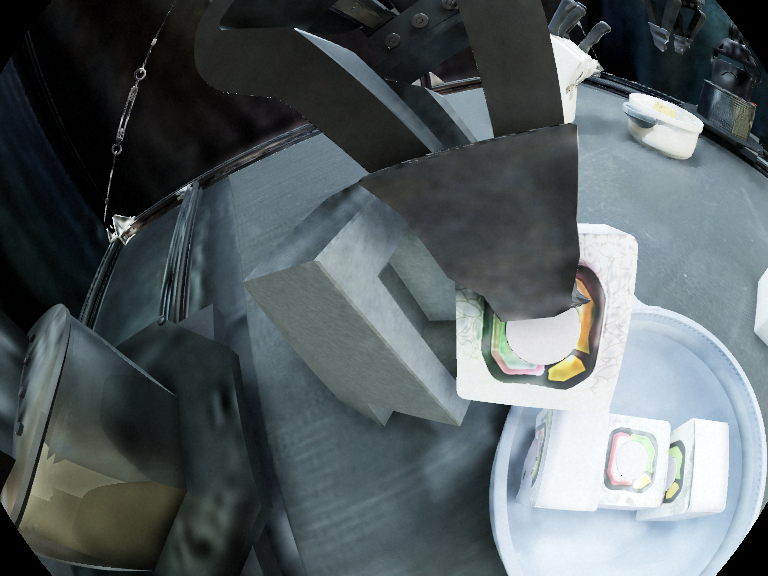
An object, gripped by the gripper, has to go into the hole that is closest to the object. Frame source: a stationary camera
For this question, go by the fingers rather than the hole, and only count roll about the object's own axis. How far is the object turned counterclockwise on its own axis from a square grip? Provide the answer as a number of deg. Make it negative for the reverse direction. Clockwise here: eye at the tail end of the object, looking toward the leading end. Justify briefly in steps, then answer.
Across its leading end, its midline runs from (464, 228) to (467, 374)
Square in the fingers, that would run from (462, 229) to (469, 370)
So it's rolled about 6° clockwise
=> -6
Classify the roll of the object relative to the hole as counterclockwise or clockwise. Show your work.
Across its leading end, its midline runs from (464, 228) to (467, 374)
Matched to the hole, that would run from (455, 243) to (474, 351)
So it's rolled about 28° clockwise
=> clockwise
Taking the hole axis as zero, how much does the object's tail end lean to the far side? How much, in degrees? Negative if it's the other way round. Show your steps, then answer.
If it were straight, the object would be seen about 60° from end-on
It's seen about 77° from end-on
Its tail end leans 77 - 60 = 17° to the far side, so its leading end points to the near side
=> +17
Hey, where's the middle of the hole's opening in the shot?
(443, 302)
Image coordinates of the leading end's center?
(467, 307)
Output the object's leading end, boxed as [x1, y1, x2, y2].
[451, 224, 475, 397]
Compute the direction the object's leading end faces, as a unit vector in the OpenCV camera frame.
[-0.88, -0.03, 0.48]
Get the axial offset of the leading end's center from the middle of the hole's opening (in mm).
6.4
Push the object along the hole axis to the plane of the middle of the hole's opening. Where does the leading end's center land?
(445, 308)
